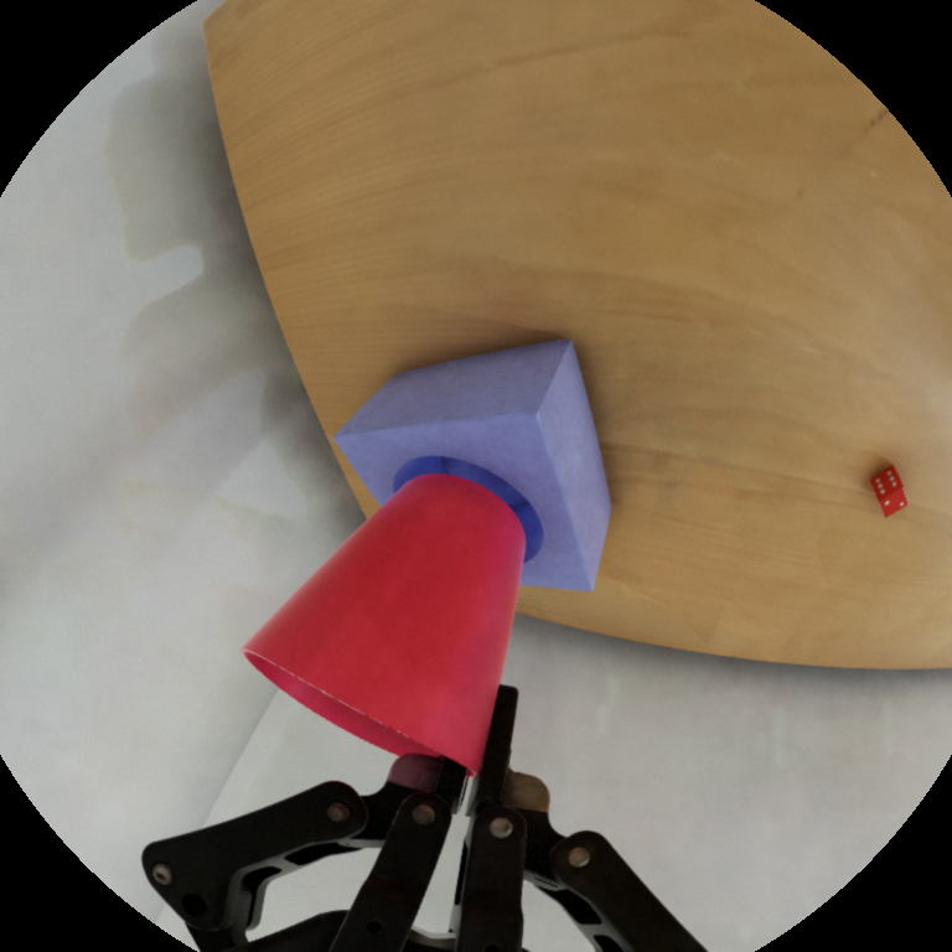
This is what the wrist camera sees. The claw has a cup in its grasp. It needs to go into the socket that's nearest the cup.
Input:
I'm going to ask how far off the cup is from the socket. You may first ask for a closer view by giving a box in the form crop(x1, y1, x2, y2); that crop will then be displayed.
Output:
crop(200, 380, 640, 820)
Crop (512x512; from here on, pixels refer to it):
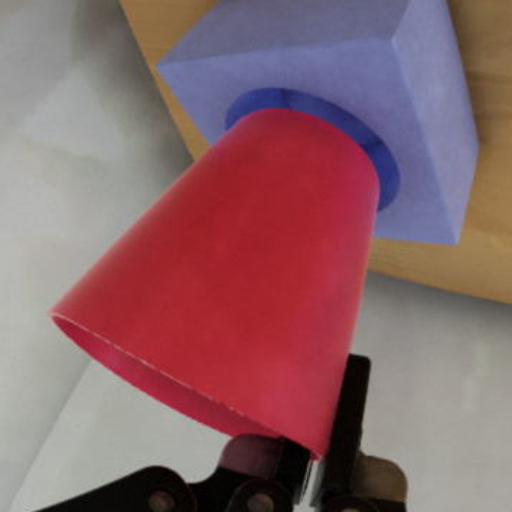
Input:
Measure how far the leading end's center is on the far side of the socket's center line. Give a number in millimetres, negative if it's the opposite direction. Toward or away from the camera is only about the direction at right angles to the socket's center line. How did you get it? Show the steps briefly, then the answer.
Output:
Leading end at [300, 173], socket at [308, 160]
Gap along the axis ≈ 6.3 mm
Pushed straight in, it lands at [307, 159]
Its miss has a component of 0.7 px toward the camera
Scale that way ≈ 1.54 px/mm
Offset = 0.7 / 1.54 = 0.5 mm
Answer: -0.5
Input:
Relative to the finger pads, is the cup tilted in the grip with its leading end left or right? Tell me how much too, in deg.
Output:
right, 8°
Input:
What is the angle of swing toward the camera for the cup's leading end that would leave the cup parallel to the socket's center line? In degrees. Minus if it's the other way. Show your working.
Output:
If it were straight, the cup would be seen about 59° from end-on
It's seen about 51° from end-on
Its rear end leans 59 - 51 = 8° toward the camera, so its leading end points away from the camera
Answer: 8
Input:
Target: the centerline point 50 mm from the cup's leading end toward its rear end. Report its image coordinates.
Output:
[236, 293]
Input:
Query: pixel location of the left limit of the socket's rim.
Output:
[225, 116]
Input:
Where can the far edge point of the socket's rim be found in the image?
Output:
[287, 199]
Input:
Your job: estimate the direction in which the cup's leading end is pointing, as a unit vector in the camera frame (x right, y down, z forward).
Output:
[0.33, -0.60, 0.73]
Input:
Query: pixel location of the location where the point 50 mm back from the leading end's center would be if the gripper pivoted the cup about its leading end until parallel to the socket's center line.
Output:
[233, 299]
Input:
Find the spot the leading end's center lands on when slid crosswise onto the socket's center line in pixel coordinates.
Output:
[300, 174]
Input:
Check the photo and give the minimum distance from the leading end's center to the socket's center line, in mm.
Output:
0.5 mm
